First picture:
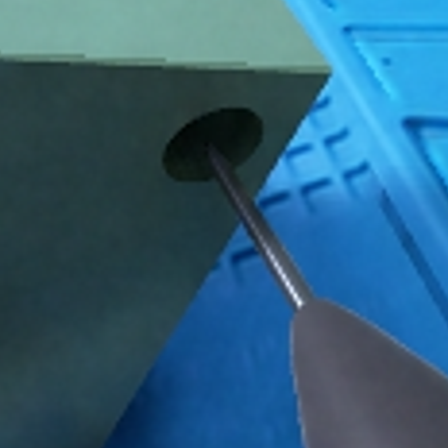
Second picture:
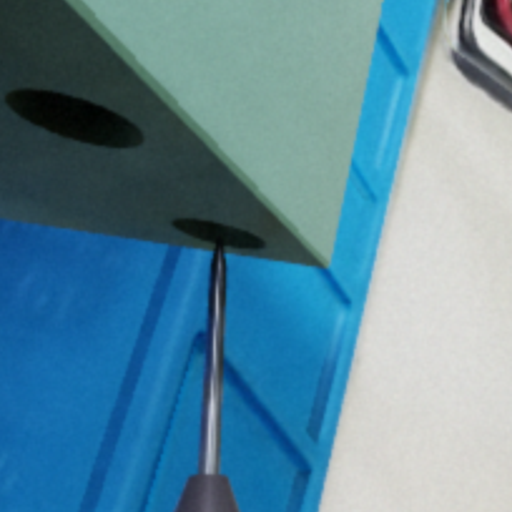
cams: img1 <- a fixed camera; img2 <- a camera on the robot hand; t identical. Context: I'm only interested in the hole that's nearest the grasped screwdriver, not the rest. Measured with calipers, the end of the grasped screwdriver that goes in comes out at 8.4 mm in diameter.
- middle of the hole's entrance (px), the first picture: (213, 146)
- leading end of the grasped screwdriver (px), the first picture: (206, 146)
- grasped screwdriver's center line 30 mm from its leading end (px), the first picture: (358, 389)
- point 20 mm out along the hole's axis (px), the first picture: (309, 331)
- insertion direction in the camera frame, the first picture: [-0.35, -0.62, 0.70]
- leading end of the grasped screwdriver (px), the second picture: (219, 238)
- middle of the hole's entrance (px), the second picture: (219, 234)
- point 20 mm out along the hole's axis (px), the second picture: (169, 428)
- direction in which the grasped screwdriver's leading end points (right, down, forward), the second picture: [-0.02, -0.81, 0.58]
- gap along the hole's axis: 0.7 mm
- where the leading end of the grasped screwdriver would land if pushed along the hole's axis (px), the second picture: (221, 231)
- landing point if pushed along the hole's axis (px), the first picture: (204, 140)
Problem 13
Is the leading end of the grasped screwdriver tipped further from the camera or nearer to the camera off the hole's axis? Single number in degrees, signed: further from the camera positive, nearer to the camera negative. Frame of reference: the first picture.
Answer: 19
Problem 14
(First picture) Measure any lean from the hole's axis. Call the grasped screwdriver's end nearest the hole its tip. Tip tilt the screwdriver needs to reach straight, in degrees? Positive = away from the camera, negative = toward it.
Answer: -19°
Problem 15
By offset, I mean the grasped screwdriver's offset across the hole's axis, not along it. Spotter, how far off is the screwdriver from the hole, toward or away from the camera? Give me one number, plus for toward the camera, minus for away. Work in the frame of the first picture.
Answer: +1.6 mm
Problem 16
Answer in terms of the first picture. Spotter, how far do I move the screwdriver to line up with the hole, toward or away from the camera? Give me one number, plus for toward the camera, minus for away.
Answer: -1.6 mm
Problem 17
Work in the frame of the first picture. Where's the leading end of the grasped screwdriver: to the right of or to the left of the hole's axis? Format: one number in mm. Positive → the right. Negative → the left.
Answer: -0.6
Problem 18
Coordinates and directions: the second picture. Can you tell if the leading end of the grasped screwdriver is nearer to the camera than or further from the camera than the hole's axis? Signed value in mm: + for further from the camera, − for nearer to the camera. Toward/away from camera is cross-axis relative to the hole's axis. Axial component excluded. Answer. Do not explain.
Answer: -1.7
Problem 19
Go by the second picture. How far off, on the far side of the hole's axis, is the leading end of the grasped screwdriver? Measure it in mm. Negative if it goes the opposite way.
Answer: -1.7
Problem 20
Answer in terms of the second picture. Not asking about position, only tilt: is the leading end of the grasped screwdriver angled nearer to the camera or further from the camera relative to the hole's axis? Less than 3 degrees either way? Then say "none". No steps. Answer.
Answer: further
